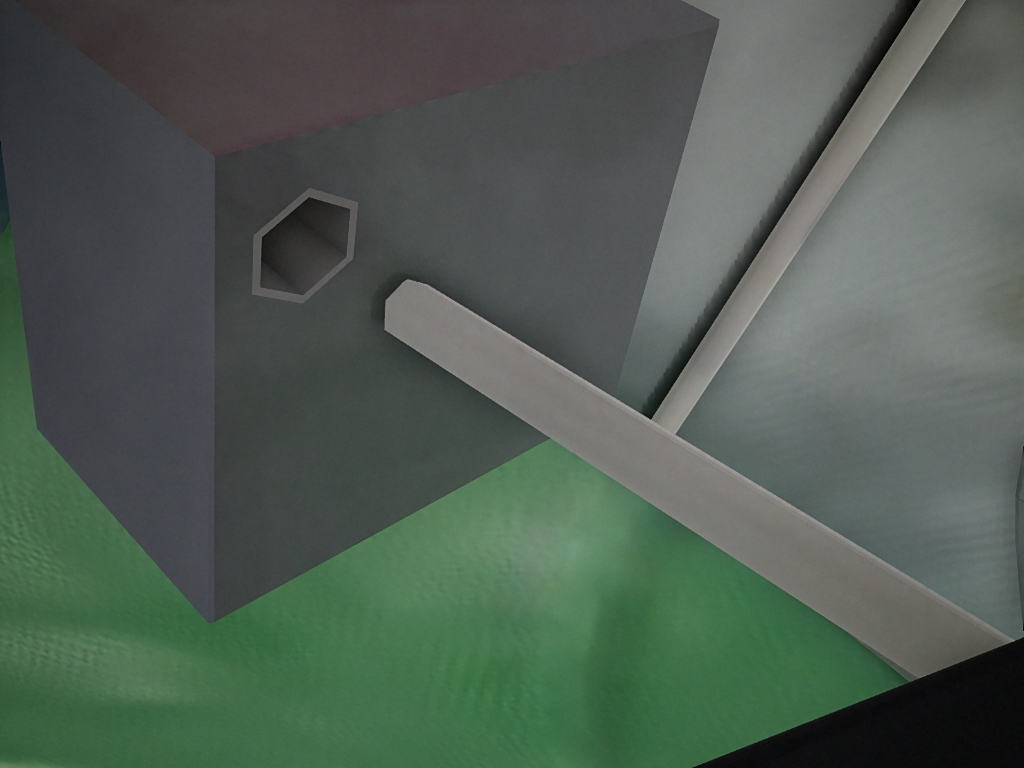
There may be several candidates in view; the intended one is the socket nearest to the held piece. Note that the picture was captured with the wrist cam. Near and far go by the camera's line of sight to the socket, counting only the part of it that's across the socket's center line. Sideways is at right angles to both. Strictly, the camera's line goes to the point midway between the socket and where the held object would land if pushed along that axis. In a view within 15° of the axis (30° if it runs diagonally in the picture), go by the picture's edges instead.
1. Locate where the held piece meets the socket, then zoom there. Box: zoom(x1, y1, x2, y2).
zoom(110, 0, 730, 620)
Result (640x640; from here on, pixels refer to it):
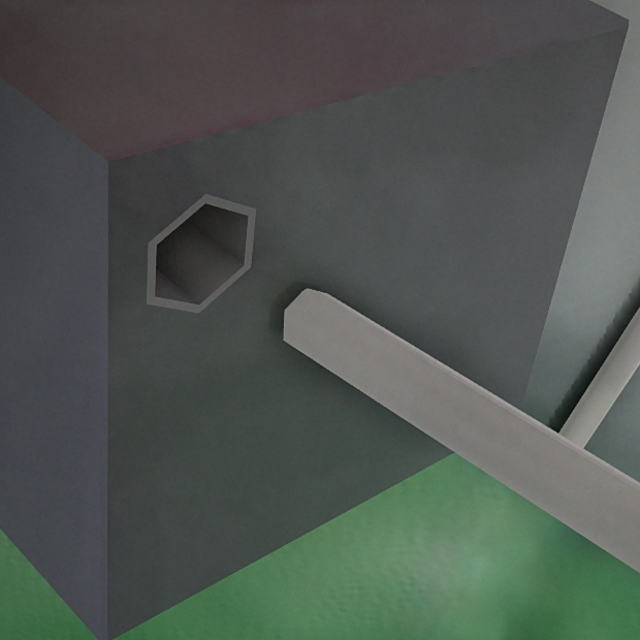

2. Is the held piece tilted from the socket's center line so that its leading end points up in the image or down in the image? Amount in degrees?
5° down

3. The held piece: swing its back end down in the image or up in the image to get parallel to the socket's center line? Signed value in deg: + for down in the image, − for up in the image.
+5

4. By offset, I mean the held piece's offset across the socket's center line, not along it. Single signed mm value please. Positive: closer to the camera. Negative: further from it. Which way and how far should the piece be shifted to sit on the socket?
9.0

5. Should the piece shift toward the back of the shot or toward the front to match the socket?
Toward the front

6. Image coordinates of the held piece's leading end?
[301, 314]

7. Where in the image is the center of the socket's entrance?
[202, 255]

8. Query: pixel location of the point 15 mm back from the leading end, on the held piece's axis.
[478, 425]

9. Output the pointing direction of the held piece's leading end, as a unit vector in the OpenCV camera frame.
[-0.72, -0.46, 0.51]

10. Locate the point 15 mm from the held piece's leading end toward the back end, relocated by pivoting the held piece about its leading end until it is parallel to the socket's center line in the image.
[469, 445]

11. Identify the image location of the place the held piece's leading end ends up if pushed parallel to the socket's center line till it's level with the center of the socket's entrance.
[285, 302]
